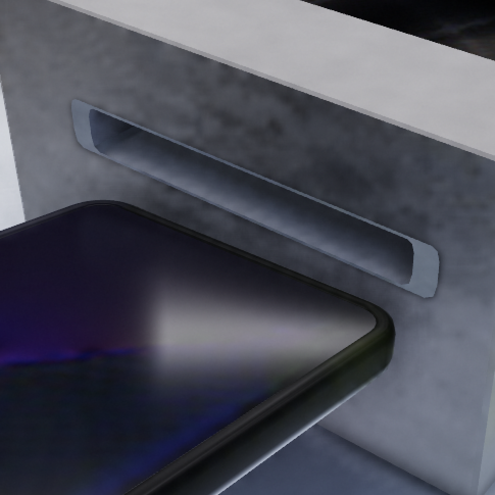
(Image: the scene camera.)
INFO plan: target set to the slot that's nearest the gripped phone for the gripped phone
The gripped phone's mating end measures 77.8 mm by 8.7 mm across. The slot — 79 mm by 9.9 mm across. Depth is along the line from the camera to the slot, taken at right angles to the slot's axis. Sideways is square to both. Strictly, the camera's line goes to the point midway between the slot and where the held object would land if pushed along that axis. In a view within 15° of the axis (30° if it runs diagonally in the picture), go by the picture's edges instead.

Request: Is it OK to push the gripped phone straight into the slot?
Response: No. Swing the gripped phone's rear end 7 degrees down in the image and 5 degrees farther from the camera, pivoting on its leading end. Turn it 3 degrees clockwise, as seen from its rear end. Shift the gripped phone 12.9 mm up in the image and 6.5 mm closer to the camera. Then push it straight in.
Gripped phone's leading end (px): [245, 266]
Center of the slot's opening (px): [237, 191]
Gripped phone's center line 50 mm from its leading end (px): [30, 373]
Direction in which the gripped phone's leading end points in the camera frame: [0.56, -0.31, 0.77]
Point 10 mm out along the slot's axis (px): [201, 213]
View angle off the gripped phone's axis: 48 degrees
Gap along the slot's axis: 3.5 mm
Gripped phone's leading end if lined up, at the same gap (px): [225, 198]
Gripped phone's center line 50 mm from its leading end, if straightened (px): [39, 412]
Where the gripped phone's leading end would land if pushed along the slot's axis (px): [257, 258]
